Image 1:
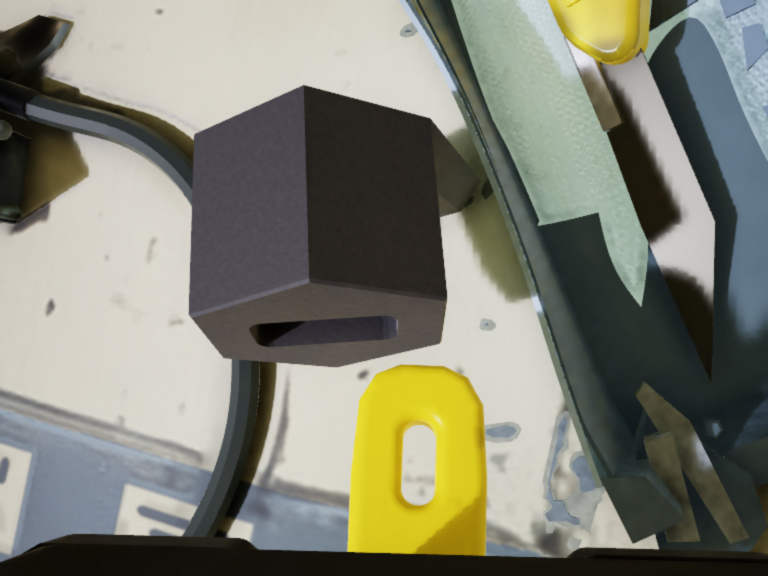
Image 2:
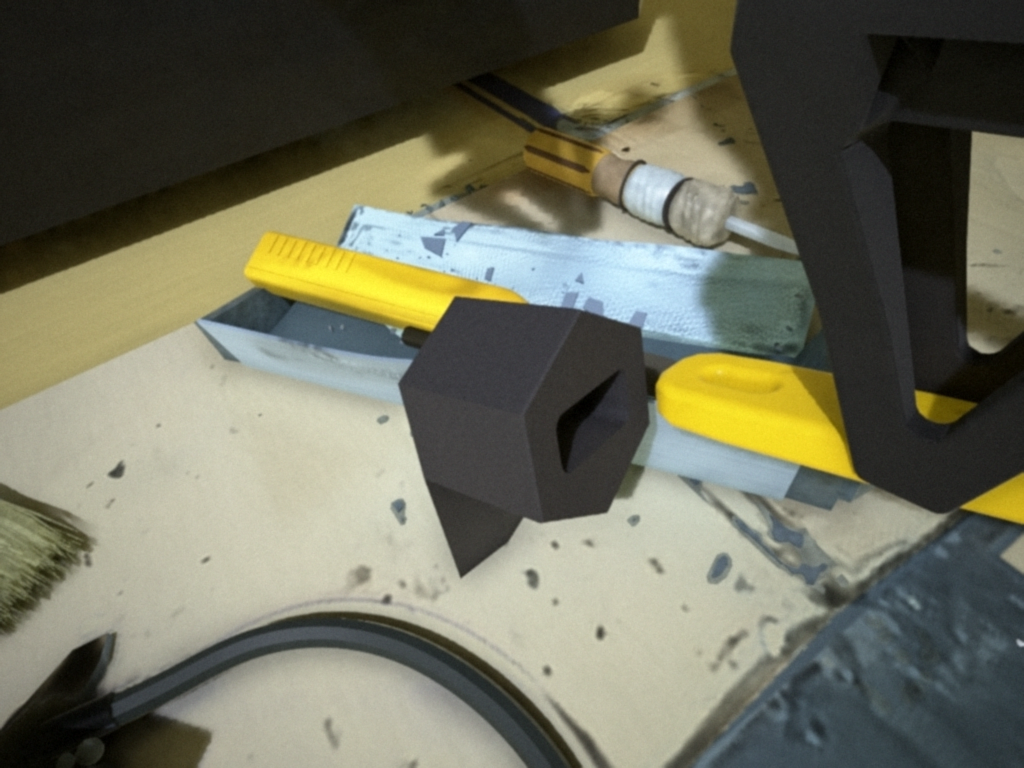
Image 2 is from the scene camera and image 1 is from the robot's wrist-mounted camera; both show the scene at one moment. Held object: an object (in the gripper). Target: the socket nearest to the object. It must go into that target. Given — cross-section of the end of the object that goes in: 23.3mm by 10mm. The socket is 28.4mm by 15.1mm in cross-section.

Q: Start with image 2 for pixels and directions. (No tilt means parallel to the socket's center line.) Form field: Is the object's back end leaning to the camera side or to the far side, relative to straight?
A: The back end leans 5° to the camera side.
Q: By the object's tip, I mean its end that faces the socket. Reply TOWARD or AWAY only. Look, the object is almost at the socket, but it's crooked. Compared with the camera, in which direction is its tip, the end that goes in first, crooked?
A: AWAY
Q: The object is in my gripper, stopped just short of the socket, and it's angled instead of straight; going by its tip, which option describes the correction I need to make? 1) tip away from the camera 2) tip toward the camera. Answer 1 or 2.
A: 2
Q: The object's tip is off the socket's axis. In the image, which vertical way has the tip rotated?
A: Up
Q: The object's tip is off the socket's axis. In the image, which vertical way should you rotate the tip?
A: Down
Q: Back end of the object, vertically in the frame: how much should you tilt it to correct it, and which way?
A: 3°, up
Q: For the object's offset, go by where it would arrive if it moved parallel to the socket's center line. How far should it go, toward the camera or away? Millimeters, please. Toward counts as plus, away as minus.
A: +13.9 mm
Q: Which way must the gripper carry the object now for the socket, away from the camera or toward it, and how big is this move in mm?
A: Toward the camera, 13.9 mm.
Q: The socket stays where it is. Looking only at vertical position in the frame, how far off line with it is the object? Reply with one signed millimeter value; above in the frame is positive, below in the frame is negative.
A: +12.1 mm
